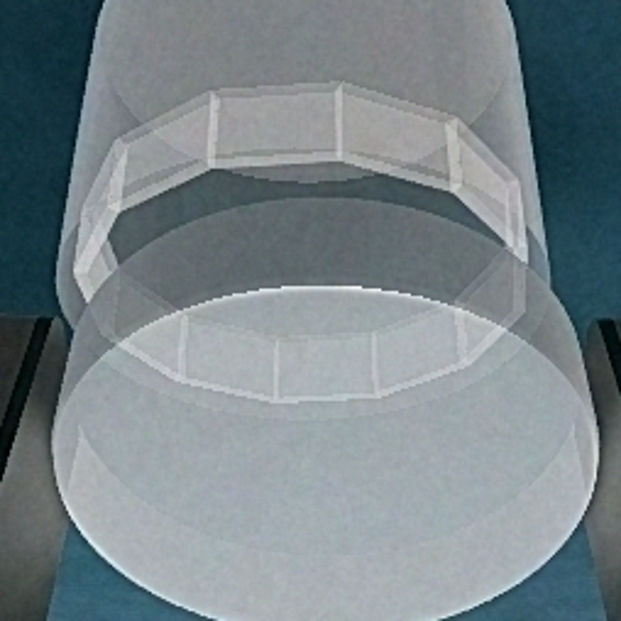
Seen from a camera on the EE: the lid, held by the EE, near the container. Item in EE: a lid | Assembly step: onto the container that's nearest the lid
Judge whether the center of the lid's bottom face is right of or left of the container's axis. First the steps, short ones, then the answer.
Leading end at (325,402), container at (302,295)
Gap along the axis ≈ 8.9 mm
Pushed straight on, it lands at (324,330)
Its miss has a component of 22.7 px right
Scale that way ≈ 9.42 px/mm
Offset = 22.7 / 9.42 = 2.4 mm
Final answer: right
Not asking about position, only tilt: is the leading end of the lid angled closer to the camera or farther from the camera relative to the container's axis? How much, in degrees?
farther, 16 deg
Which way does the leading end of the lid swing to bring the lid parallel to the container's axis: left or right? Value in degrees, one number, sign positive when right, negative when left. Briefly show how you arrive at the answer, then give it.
Leading end at (325,402)
10 mm back along its center line: (325,473)
If it were straight, that would be at (326,487)
The difference has a component of 1.1 px left
At about 10.07 px/mm, that's 1.1 / 10.07 = 0.1 mm
Its rear end leans asin(0.1 / 10) = 1° that way, so its leading end points right
Final answer: -1
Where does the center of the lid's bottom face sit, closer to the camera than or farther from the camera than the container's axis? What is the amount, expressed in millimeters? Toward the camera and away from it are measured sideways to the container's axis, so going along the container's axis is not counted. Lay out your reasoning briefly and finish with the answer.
Leading end at (325,402), container at (302,295)
Gap along the axis ≈ 8.9 mm
Pushed straight on, it lands at (324,330)
Its miss has a component of 34.8 px farther from the camera
Scale that way ≈ 5.0 px/mm
Offset = 34.8 / 5.0 = 7.0 mm
Final answer: farther, 7.0 mm
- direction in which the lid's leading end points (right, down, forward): [-0.05, -0.47, 0.88]
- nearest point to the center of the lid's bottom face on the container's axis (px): (301,369)
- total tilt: 16 deg
